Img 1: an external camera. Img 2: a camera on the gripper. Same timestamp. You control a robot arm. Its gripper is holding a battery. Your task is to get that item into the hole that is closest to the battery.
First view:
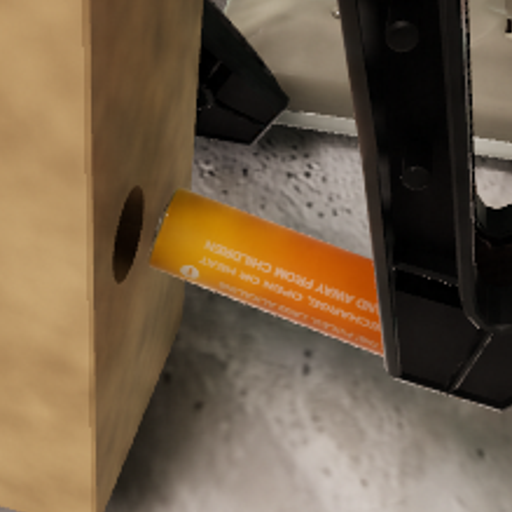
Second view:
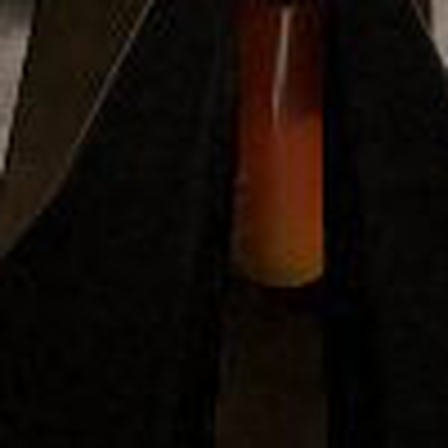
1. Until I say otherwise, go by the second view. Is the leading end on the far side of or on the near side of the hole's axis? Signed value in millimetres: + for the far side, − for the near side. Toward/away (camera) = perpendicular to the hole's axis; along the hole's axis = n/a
0
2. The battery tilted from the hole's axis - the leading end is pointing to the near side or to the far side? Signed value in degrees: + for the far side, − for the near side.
-12.8
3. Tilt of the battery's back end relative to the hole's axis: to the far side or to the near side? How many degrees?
Far side, 12.8 degrees
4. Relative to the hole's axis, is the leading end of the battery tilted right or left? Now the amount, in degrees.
Right, 1.5 degrees
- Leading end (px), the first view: (159, 224)
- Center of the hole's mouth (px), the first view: (129, 234)
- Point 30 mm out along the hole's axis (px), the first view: (383, 287)
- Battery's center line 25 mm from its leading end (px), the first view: (354, 299)
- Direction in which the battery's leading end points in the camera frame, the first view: [-0.93, -0.35, 0.07]
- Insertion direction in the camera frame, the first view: [-0.96, -0.19, 0.22]
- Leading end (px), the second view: (282, 249)
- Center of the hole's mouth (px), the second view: (310, 258)
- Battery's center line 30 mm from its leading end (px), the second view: (283, 61)
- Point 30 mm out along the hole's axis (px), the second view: (321, 141)
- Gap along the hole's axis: 3 mm
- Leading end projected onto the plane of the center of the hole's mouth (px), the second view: (282, 258)
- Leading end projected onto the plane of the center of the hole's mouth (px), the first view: (136, 219)
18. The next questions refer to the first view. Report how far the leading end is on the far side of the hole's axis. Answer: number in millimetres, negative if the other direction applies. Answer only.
+2
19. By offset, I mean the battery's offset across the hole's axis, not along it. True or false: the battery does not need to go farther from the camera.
True
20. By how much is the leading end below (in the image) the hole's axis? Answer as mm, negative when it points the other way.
-2
